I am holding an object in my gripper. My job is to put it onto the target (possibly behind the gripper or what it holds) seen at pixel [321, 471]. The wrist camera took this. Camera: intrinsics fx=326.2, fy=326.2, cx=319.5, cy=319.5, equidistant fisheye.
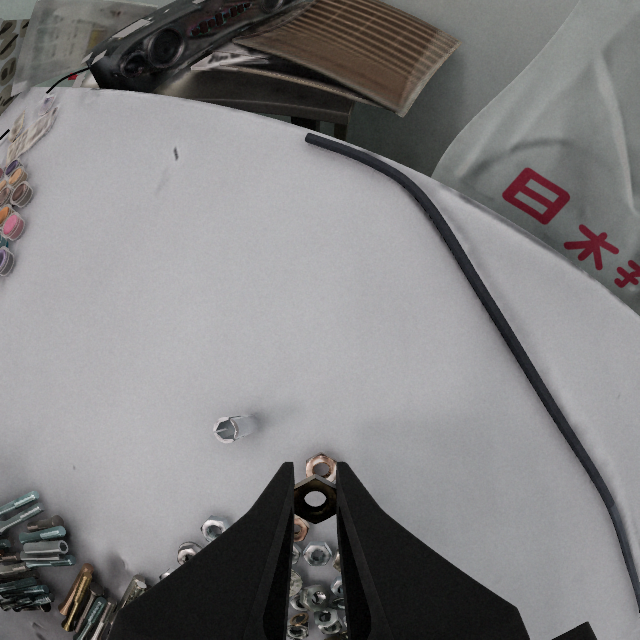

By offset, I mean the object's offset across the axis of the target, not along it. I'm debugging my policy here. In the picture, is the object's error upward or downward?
Upward

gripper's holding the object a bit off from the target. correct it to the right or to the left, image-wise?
to the right

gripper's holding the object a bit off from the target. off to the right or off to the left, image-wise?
to the left

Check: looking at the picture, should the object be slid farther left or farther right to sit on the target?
Farther right
